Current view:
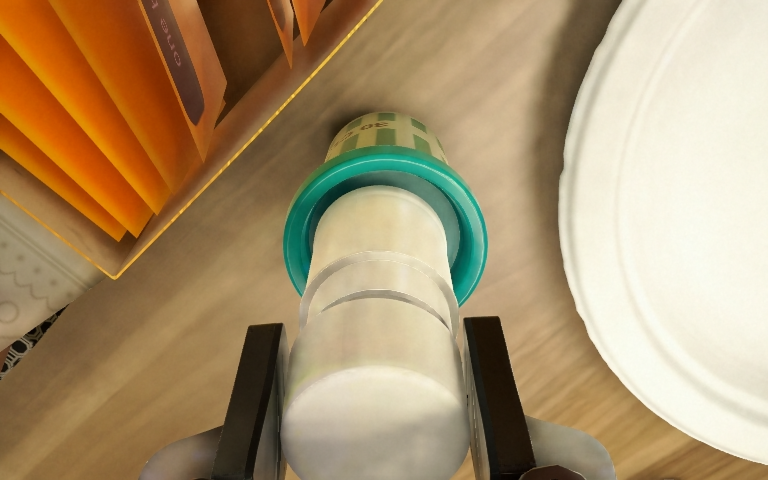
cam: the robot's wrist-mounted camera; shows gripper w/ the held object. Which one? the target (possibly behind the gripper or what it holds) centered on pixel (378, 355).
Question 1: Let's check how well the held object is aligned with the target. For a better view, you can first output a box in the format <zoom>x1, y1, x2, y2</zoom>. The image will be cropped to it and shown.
<zoom>290, 230, 540, 480</zoom>
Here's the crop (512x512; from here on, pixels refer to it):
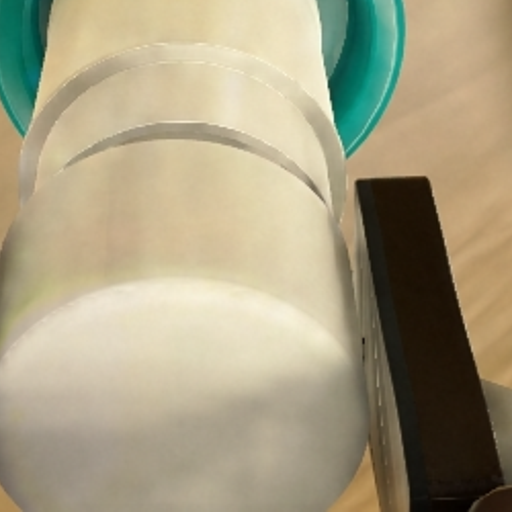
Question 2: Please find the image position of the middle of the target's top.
(180, 257)
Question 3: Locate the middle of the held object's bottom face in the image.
(174, 282)
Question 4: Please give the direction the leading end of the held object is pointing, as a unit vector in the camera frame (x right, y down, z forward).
[-0.01, -0.51, 0.86]
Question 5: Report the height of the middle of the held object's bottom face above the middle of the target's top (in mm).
4
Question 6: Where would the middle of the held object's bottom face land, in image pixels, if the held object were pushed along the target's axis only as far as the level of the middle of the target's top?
(175, 258)
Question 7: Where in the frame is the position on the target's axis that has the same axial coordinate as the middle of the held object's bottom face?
(179, 282)
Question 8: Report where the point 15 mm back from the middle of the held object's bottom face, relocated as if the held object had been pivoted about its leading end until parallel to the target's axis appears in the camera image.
(170, 388)
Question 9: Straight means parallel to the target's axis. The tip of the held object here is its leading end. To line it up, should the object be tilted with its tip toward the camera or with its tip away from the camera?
Tilt it 4° with its tip away from the camera.
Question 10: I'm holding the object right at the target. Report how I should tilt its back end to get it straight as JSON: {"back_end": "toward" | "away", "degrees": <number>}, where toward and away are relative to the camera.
{"back_end": "toward", "degrees": 4}
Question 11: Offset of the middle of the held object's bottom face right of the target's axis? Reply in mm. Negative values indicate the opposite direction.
0
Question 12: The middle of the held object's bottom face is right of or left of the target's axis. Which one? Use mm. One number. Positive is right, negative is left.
0
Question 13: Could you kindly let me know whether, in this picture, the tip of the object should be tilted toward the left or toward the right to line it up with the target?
The tip should be tilted toward the right.
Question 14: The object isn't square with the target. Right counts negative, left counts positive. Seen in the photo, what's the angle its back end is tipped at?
-2°
